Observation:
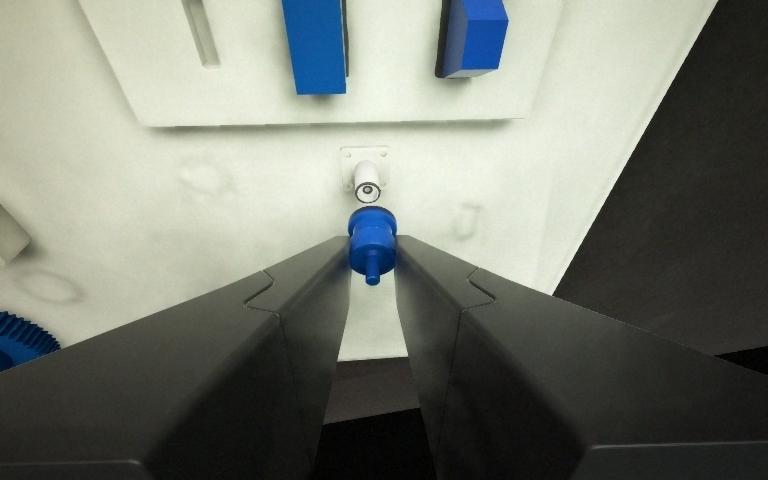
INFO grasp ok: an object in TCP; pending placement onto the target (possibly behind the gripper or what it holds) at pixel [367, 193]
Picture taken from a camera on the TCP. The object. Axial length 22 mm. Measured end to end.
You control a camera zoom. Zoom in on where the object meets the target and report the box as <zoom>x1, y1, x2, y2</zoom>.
<zoom>300, 150, 440, 290</zoom>
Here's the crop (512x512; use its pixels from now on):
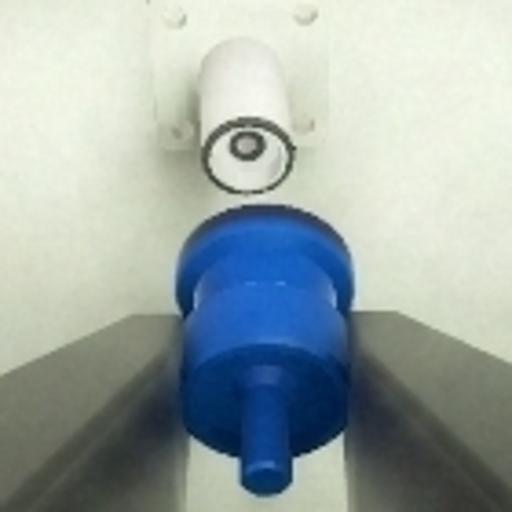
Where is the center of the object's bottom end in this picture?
[265, 270]
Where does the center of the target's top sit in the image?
[248, 160]
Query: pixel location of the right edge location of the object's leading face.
[353, 265]
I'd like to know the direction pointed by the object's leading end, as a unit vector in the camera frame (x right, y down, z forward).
[-0.03, -0.68, 0.73]
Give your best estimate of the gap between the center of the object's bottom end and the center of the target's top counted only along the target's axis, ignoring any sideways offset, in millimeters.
15 mm
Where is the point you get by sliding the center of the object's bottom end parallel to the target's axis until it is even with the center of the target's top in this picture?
[255, 164]
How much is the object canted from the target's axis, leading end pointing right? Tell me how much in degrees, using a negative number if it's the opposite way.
3
